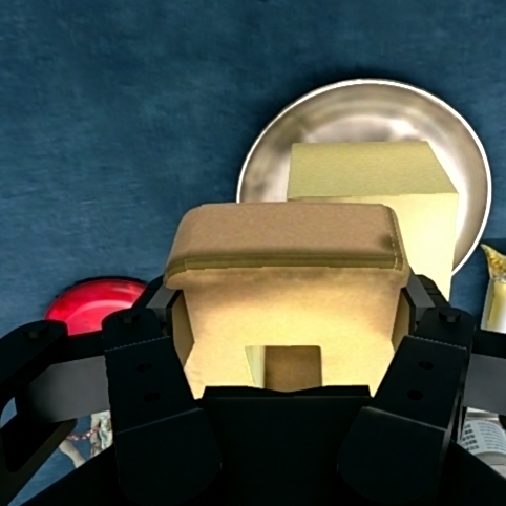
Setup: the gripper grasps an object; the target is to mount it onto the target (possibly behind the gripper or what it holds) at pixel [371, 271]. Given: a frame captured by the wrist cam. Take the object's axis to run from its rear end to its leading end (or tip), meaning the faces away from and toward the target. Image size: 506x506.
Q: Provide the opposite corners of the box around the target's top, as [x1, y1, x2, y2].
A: [286, 197, 465, 336]
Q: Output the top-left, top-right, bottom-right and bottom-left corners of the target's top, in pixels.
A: [286, 197], [465, 197], [443, 335], [288, 336]
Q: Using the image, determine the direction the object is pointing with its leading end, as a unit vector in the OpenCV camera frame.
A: [-0.02, -0.60, 0.80]
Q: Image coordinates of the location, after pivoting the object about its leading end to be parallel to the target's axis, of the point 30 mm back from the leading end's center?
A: [288, 365]
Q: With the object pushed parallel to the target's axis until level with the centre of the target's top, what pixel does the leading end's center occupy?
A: [291, 277]
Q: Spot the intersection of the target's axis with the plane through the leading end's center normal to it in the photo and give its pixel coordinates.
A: [377, 300]
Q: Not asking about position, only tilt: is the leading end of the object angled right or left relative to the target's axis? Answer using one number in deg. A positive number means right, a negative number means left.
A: 1
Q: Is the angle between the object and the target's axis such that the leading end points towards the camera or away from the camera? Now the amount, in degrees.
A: towards, 13 deg
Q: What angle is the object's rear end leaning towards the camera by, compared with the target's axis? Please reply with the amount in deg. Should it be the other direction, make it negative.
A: -13
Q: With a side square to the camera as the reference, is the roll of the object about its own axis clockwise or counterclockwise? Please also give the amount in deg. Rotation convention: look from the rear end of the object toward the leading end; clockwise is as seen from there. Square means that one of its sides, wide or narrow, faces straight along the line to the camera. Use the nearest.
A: counterclockwise, 2 deg
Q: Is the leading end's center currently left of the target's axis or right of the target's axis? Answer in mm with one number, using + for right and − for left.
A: -33.8
